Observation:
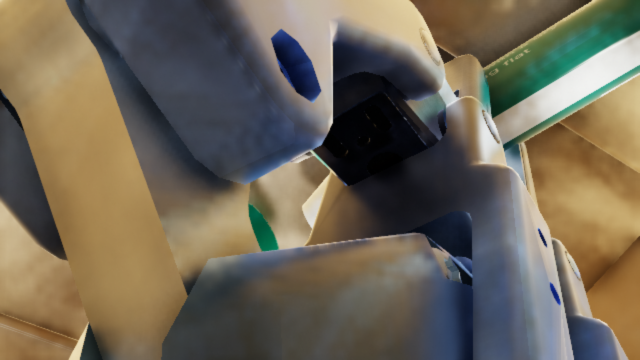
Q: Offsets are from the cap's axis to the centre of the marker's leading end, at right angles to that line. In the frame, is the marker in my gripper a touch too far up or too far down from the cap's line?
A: down

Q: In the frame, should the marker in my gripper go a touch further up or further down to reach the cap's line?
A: up

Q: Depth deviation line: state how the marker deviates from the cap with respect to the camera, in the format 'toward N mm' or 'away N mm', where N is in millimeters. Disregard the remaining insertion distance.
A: away 1.8 mm

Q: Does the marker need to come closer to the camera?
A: Yes.

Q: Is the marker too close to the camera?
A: No.
